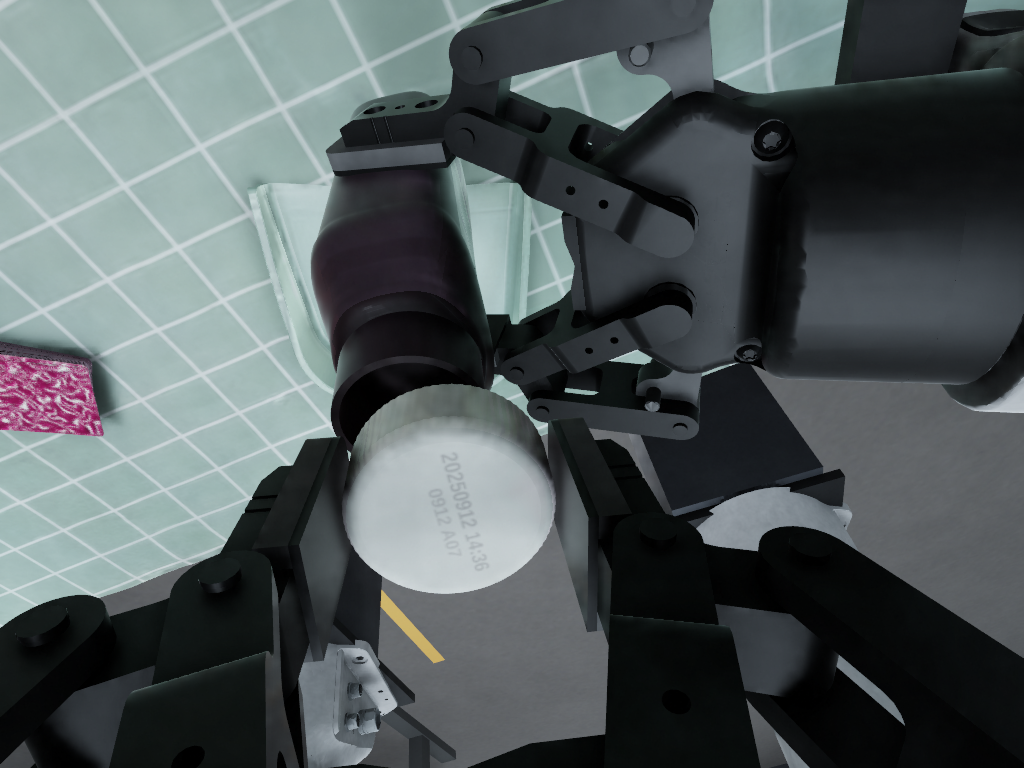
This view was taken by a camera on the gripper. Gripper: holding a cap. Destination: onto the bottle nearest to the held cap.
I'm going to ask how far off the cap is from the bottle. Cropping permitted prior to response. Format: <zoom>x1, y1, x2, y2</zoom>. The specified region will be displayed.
<zoom>180, 240, 560, 620</zoom>
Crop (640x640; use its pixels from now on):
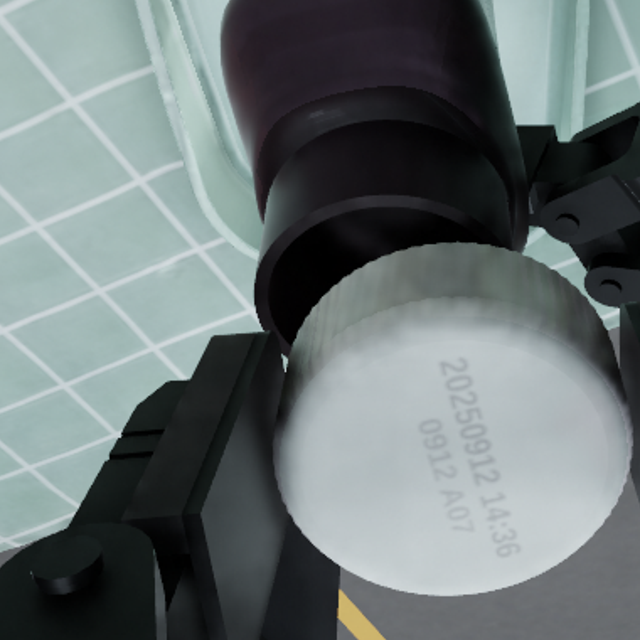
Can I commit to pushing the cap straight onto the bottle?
Not yet. Swing the cap's tail end 13 degrees away from the camera, pivoting on its leading end. Shift the cap 8.2 mm left and 3.5 mm toward the camera. Then slide it straight on.
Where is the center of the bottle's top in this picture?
x=388, y=300
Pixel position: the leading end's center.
x=454, y=388
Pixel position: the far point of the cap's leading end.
x=454, y=516
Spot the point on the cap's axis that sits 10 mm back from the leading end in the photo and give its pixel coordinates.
x=456, y=435
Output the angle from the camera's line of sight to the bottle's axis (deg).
42
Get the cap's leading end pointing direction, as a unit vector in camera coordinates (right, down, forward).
[-0.11, -0.44, 0.89]
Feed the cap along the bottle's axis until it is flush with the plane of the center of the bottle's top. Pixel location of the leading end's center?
x=450, y=318
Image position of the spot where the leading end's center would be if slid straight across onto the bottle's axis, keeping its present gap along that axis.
x=387, y=371
